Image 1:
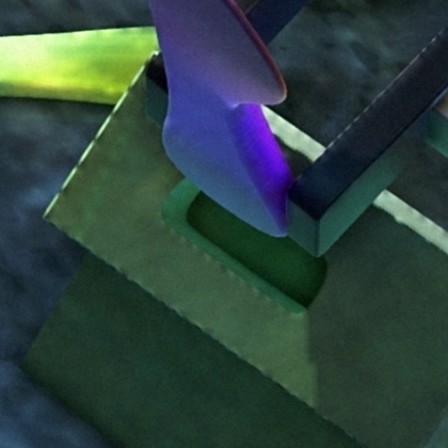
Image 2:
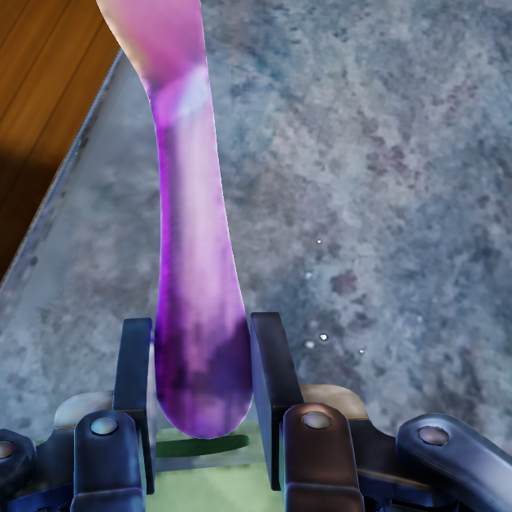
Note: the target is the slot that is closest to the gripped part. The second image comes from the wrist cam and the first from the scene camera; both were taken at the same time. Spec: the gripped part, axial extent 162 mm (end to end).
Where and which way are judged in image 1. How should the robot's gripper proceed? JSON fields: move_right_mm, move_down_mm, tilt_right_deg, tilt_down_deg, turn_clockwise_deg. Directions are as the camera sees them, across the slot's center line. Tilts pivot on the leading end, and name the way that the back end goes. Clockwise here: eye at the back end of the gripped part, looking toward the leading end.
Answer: {"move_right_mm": 0.3, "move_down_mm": 6.9, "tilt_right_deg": -9, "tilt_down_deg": 10, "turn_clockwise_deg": 0}
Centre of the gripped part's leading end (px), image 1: (241, 190)
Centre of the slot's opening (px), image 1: (249, 234)
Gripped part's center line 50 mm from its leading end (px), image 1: (221, 117)
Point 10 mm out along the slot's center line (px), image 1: (236, 232)
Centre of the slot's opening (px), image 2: (193, 447)
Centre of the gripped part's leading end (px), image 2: (210, 433)
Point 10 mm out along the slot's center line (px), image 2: (189, 407)
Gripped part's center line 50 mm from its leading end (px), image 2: (193, 238)
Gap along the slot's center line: 0.005 m
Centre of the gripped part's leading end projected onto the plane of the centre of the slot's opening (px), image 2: (212, 452)
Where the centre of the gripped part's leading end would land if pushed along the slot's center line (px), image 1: (247, 191)
